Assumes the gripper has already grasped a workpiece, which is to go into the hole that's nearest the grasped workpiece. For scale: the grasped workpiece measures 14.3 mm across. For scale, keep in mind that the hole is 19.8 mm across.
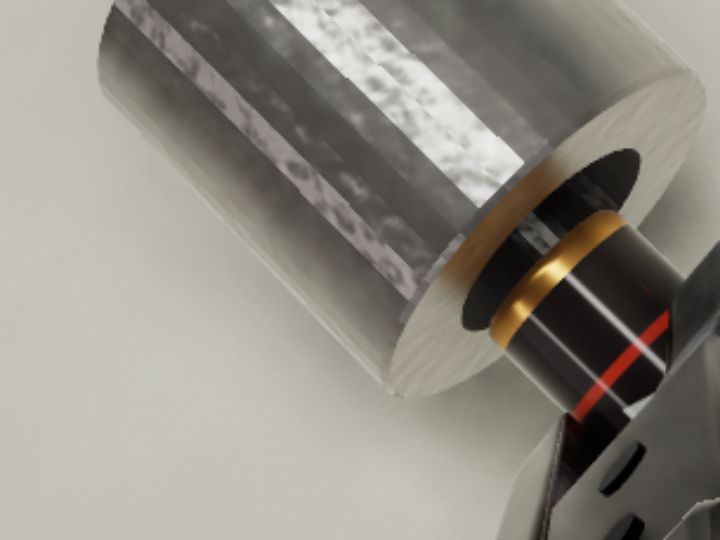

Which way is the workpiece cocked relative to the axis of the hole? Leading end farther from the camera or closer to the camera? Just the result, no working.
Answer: Closer

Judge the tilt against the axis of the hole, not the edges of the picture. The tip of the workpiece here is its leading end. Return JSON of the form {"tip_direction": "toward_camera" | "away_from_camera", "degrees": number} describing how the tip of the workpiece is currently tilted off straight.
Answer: {"tip_direction": "toward_camera", "degrees": 7}

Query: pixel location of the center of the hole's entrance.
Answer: (552, 241)

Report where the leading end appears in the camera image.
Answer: (546, 268)

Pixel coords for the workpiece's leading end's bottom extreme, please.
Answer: (482, 334)

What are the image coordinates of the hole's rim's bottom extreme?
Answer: (464, 330)

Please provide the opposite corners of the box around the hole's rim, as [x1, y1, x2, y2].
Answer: [461, 148, 640, 331]

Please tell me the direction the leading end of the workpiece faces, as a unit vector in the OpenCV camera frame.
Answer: [-0.71, -0.69, 0.10]

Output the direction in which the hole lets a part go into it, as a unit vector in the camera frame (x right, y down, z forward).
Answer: [-0.69, -0.68, 0.22]

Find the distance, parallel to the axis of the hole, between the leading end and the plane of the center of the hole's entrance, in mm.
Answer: 1.7 mm

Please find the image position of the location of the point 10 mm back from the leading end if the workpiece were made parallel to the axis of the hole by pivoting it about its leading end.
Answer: (635, 356)

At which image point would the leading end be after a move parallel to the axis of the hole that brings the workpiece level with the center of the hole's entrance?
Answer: (531, 253)

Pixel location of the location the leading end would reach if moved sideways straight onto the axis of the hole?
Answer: (567, 256)
